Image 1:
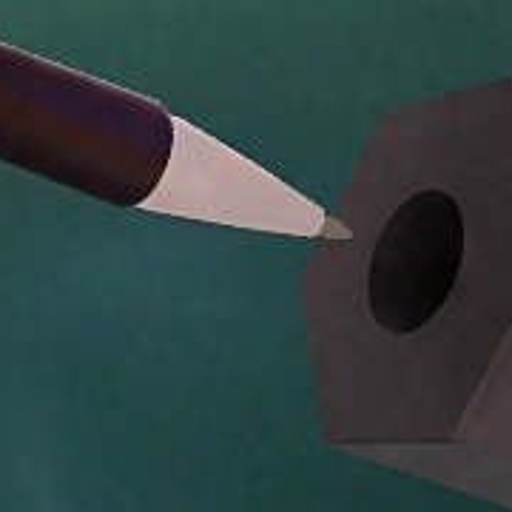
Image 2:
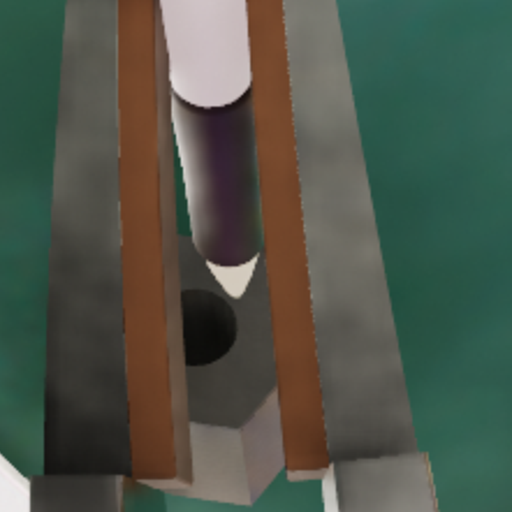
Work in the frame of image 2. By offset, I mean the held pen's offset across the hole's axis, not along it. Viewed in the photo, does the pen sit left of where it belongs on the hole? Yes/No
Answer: No

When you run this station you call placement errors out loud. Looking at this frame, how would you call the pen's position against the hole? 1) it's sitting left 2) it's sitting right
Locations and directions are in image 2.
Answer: 2

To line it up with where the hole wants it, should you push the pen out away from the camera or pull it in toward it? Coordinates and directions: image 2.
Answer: Pull in
